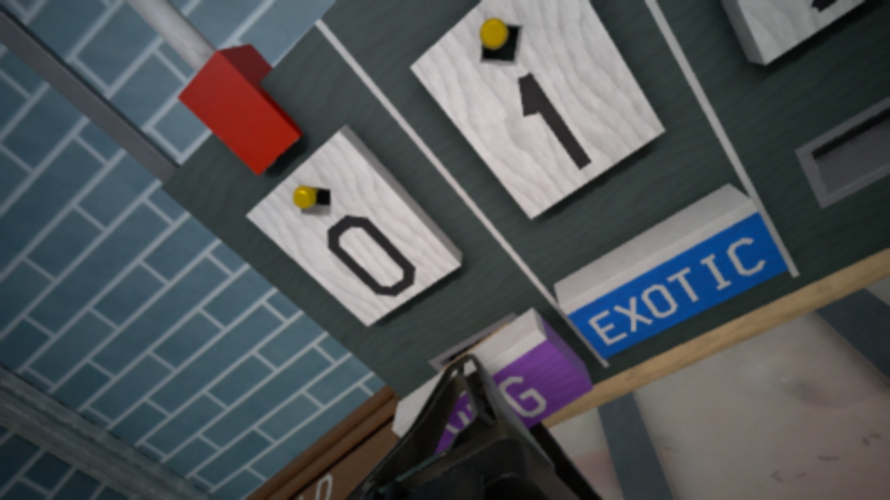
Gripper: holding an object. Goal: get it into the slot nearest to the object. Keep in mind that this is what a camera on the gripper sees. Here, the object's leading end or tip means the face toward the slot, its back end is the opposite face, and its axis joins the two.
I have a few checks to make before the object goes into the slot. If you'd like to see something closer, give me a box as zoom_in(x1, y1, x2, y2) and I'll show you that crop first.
zoom_in(390, 250, 580, 440)
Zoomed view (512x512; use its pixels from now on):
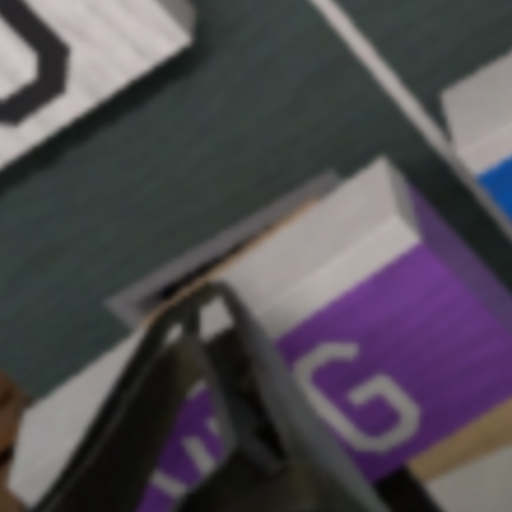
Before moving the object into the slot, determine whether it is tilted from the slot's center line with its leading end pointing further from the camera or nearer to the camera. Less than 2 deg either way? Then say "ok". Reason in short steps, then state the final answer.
Leading end at [259, 284]
10 mm back along its center line: [261, 321]
If it were straight, that would be at [260, 327]
The difference has a component of 5.7 px nearer to the camera
At about 4.47 px/mm, that's 5.7 / 4.47 = 1.3 mm
Its back end leans asin(1.3 / 10) = 7° that way, so its leading end points further from the camera
Answer: Further
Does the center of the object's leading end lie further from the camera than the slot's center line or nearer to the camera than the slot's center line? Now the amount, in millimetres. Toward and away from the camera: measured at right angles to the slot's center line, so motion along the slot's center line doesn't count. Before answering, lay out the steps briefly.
Leading end at [259, 284], slot at [260, 287]
Gap along the axis ≈ 2.6 mm
Pushed straight in, it lands at [259, 273]
Its miss has a component of 14.1 px nearer to the camera
Scale that way ≈ 4.31 px/mm
Offset = 14.1 / 4.31 = 3.3 mm
Answer: Nearer, 3.3 mm
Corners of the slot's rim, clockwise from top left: [133, 305], [325, 195], [393, 270], [202, 371]
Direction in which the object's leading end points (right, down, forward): [0.06, -0.38, 0.92]
